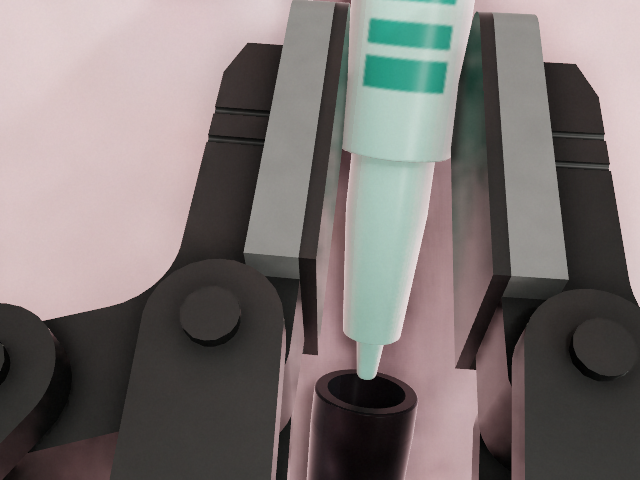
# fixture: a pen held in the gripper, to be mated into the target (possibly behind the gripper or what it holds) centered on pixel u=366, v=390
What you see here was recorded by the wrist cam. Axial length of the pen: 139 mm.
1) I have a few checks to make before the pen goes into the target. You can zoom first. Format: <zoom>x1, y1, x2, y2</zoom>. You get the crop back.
<zoom>170, 180, 450, 460</zoom>
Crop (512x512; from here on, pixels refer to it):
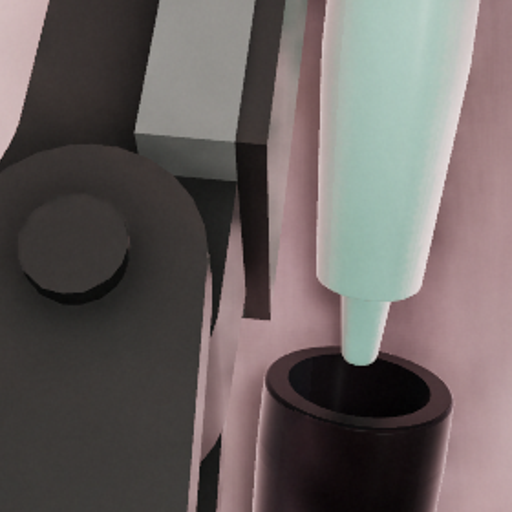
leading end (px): [358, 360]
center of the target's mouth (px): [359, 384]
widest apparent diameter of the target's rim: 144 px
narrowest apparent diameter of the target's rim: 61 px
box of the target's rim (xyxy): [287, 354, 430, 417]
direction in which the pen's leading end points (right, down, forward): [-0.09, 0.94, 0.32]
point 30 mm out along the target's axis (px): [404, 38]
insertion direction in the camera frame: [-0.11, 0.97, 0.23]
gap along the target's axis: 1 mm
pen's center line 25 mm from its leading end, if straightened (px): [394, 82]
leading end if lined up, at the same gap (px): [360, 375]
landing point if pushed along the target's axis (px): [357, 369]
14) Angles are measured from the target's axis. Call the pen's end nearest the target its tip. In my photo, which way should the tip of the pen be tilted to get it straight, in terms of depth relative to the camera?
Toward the camera
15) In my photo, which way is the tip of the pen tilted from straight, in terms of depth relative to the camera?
Away from the camera
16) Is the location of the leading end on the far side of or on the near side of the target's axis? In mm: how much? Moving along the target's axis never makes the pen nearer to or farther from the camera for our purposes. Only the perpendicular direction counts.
far side, 3 mm
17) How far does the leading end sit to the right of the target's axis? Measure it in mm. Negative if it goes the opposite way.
0
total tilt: 5 degrees
